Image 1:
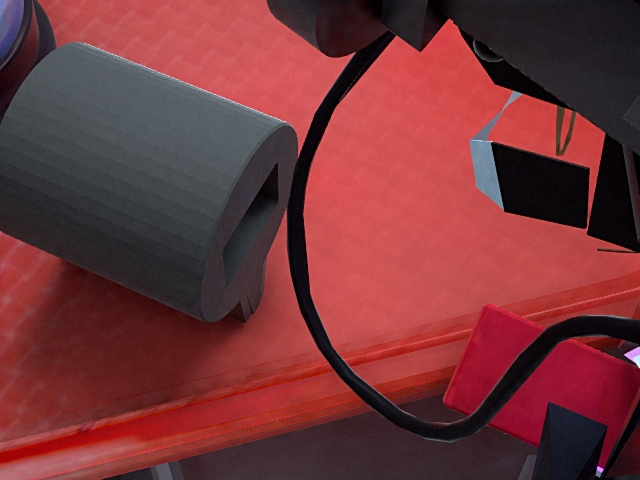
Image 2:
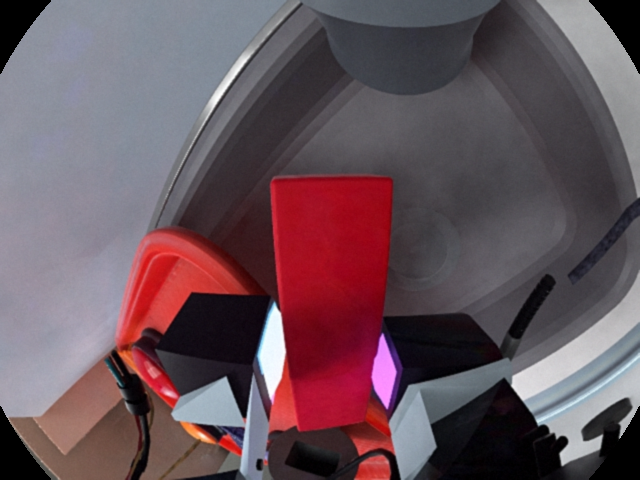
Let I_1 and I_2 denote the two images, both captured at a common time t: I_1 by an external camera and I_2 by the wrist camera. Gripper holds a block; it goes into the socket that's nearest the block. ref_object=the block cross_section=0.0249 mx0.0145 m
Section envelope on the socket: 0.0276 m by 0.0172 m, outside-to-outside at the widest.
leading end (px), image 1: (463, 353)
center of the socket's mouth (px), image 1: (251, 224)
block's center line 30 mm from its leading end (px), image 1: (587, 407)
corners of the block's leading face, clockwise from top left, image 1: (483, 303), (487, 302), (442, 405), (441, 401)
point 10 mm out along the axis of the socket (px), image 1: (290, 240)
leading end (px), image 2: (328, 413)
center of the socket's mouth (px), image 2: (313, 459)
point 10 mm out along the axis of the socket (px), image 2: (312, 455)
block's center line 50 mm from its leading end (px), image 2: (329, 308)
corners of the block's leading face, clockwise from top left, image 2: (294, 402), (355, 394), (365, 421), (298, 432)
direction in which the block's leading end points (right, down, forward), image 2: [0.02, 0.95, 0.30]
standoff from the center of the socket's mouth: 56.8 mm
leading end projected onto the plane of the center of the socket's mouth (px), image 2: (327, 453)
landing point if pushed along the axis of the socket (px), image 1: (241, 258)
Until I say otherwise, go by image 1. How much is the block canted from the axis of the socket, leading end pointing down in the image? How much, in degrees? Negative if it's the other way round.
-1
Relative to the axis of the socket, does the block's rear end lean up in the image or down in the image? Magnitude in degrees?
down, 1°
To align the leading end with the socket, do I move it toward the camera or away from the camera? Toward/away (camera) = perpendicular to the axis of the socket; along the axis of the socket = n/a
toward
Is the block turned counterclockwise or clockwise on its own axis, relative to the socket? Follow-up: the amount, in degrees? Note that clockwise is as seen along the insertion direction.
counterclockwise, 28°
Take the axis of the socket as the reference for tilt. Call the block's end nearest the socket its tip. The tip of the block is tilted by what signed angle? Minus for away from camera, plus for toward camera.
+6°
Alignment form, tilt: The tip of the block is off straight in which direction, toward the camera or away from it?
The tip is off straight by 6° toward the camera.
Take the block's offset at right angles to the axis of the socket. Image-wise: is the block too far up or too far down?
Too far down
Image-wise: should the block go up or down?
Up
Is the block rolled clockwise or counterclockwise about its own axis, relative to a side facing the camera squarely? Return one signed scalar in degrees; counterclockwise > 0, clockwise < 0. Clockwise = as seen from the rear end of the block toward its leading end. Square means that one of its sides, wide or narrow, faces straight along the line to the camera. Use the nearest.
0
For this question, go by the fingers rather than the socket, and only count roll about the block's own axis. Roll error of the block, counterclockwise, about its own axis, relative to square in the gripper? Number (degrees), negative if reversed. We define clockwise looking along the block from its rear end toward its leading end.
9
